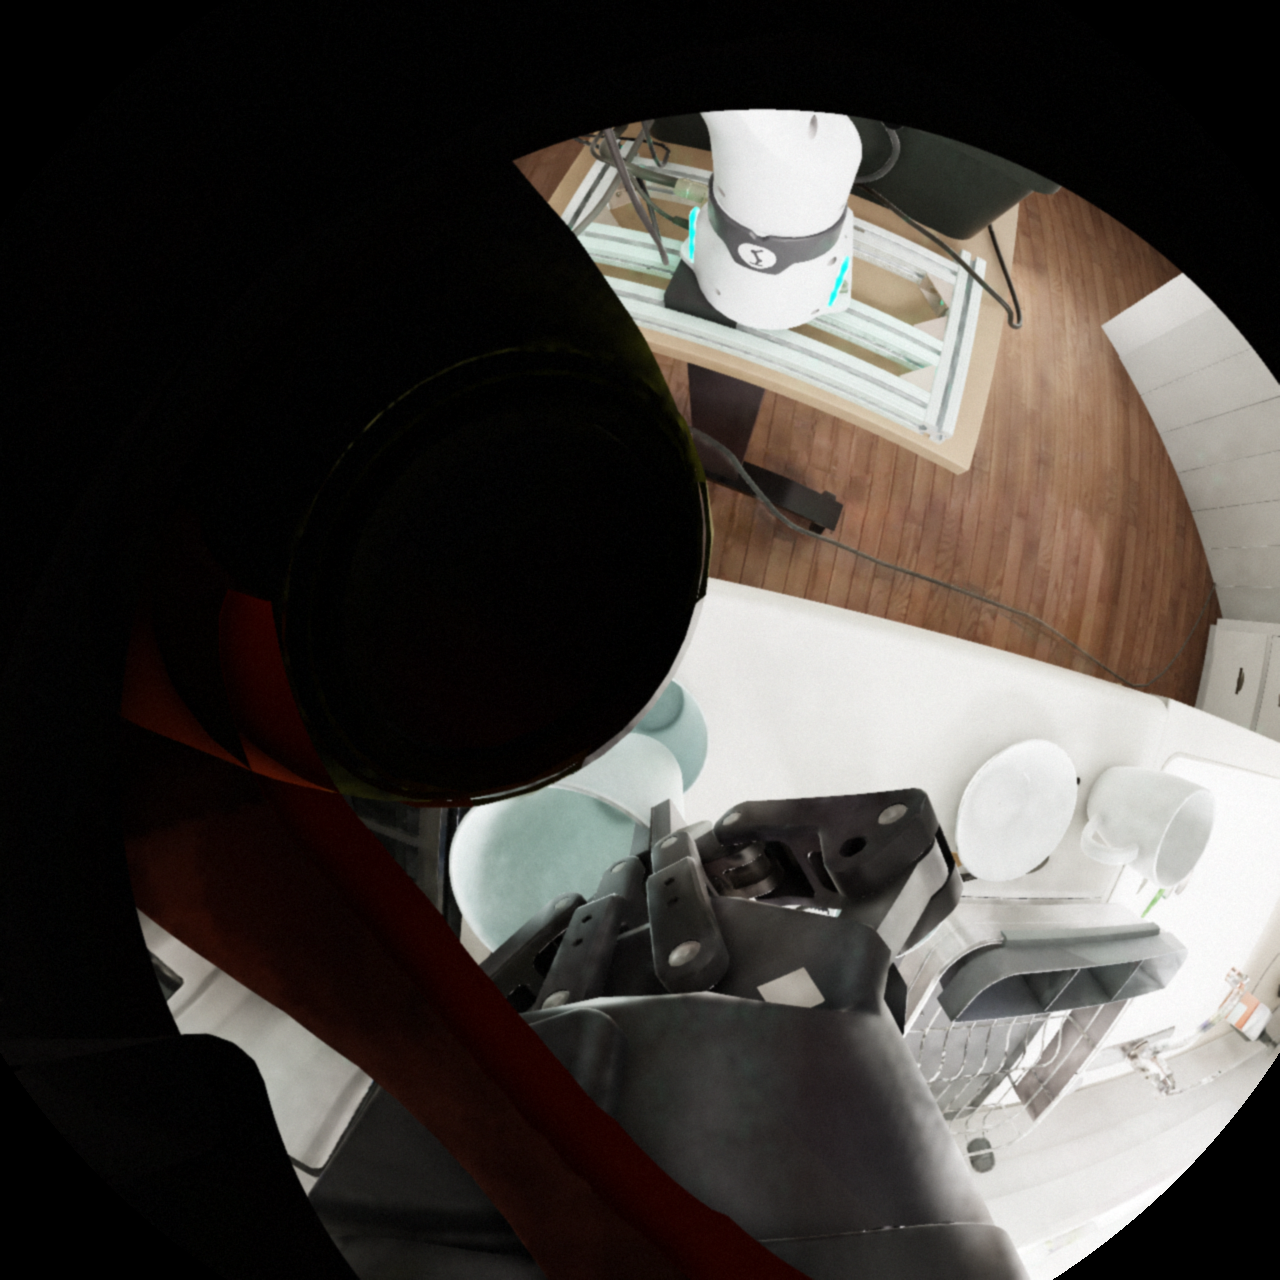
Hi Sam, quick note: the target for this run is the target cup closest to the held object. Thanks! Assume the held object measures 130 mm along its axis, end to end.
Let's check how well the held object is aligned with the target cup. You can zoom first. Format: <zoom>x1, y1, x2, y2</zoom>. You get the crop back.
<zoom>380, 590, 770, 980</zoom>
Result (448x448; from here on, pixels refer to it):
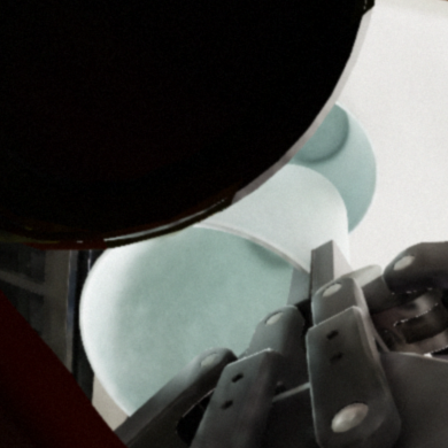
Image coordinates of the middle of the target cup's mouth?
[290, 174]
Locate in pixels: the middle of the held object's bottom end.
[291, 217]
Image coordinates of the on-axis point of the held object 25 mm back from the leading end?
[280, 235]
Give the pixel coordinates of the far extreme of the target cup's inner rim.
[263, 246]
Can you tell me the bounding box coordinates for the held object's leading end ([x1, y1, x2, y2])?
[238, 163, 347, 267]
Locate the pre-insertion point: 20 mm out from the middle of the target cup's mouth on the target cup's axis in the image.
[285, 185]
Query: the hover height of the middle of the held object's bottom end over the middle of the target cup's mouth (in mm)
8.0
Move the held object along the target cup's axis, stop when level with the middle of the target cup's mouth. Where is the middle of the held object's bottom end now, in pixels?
[293, 212]
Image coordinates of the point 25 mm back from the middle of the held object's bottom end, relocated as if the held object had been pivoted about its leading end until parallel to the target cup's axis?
[285, 235]
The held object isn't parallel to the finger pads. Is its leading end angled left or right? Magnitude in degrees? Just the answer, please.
7.6° right
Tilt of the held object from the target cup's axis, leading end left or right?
right
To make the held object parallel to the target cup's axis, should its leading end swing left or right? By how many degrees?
4.5° left
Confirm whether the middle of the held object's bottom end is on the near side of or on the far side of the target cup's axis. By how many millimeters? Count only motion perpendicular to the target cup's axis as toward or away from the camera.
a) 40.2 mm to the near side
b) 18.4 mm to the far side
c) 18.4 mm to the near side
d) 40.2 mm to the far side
b
